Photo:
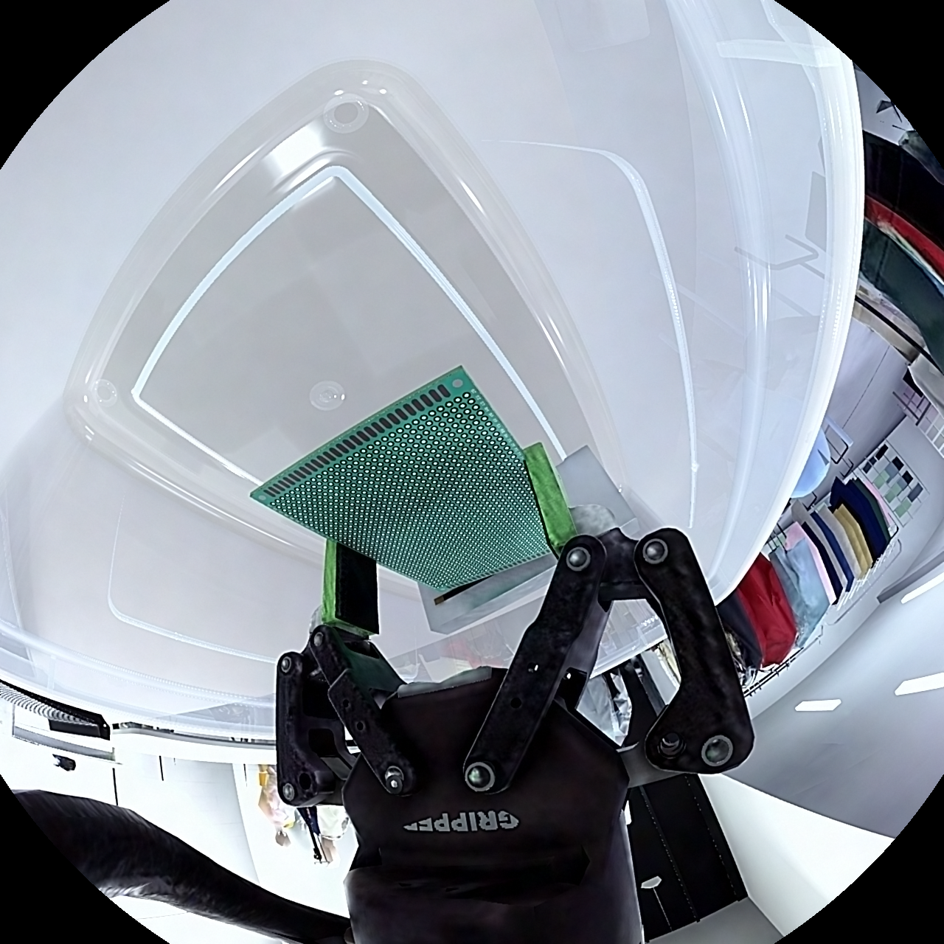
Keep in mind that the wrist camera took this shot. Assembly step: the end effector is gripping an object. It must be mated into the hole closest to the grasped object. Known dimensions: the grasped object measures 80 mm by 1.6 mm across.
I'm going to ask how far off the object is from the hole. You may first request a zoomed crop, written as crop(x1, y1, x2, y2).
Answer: crop(300, 370, 690, 760)
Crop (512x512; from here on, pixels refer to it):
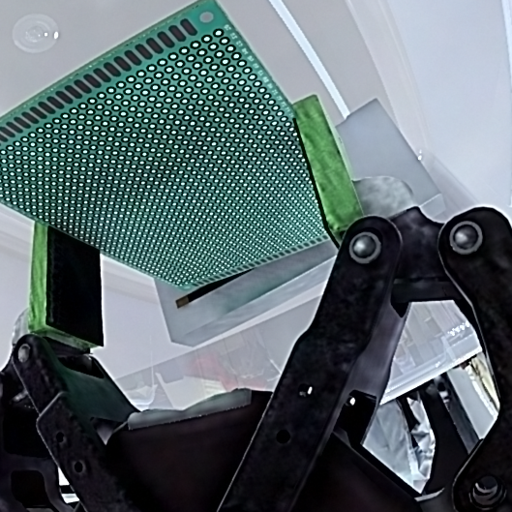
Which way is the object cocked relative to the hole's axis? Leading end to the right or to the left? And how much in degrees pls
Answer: 0.8 degrees left
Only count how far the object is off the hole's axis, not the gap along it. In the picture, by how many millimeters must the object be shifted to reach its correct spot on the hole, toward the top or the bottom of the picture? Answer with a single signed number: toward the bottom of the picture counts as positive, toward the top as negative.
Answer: -5.3 mm
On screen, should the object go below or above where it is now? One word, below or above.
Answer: above
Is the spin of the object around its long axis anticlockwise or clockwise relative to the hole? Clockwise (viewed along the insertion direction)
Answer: clockwise
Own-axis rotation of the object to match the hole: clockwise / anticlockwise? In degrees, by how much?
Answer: 8.9 degrees anticlockwise
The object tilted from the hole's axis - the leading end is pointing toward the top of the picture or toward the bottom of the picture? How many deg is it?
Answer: 0.4 degrees down
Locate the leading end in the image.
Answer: (272, 259)
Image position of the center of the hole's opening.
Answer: (269, 255)
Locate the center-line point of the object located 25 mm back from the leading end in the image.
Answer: (244, 239)
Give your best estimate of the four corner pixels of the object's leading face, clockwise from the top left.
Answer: (184, 288), (369, 219), (370, 223), (185, 291)
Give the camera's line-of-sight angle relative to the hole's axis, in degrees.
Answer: 28.9
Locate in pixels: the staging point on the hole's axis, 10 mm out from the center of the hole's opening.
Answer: (258, 248)
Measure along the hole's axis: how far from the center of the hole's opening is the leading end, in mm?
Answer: 10.1 mm
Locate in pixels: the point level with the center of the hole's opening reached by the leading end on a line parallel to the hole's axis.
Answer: (282, 265)
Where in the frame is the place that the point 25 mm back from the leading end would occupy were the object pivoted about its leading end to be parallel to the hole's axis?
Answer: (243, 240)
